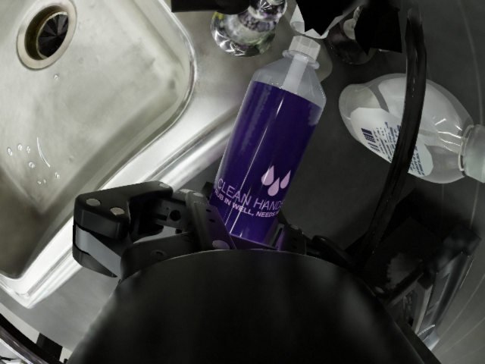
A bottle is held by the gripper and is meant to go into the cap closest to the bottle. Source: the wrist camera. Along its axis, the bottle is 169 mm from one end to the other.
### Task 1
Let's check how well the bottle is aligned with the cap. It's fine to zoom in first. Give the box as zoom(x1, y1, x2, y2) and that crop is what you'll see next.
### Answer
zoom(240, 0, 380, 140)
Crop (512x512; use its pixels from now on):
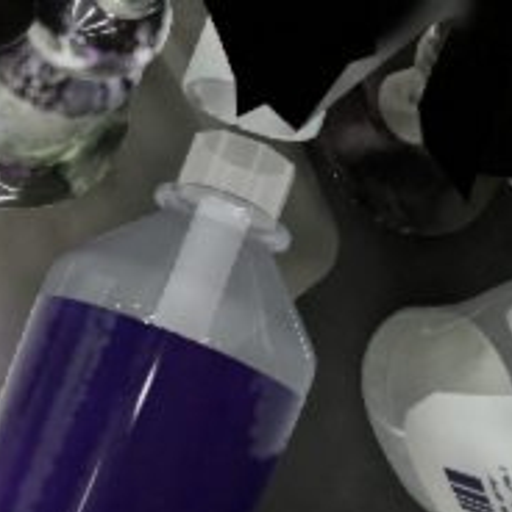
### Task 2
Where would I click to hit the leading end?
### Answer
x=246, y=155
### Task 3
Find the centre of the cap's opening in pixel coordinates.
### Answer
x=249, y=109
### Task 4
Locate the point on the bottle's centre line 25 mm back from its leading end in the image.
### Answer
x=197, y=280
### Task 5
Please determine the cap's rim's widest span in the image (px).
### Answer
116
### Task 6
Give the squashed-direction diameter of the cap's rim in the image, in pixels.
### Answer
38
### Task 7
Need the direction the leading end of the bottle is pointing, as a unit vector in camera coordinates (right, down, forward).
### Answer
[0.35, -0.88, -0.32]
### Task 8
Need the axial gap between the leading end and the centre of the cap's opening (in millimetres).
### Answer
10
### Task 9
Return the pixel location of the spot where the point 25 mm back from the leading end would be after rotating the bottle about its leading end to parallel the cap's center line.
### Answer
x=197, y=281
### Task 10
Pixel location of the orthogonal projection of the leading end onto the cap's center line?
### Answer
x=232, y=153
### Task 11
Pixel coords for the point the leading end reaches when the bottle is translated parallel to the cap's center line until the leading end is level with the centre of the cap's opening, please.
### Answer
x=263, y=110
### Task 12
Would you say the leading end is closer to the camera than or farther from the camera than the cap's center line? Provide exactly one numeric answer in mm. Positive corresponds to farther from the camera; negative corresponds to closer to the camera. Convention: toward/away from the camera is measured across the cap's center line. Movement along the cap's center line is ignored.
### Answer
-2
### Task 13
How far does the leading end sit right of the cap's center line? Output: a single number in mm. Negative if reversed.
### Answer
2
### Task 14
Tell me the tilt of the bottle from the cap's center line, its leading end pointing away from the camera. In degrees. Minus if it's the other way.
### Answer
2
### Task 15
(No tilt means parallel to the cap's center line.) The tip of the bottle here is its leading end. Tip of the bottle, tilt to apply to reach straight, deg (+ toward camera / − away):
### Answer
2°
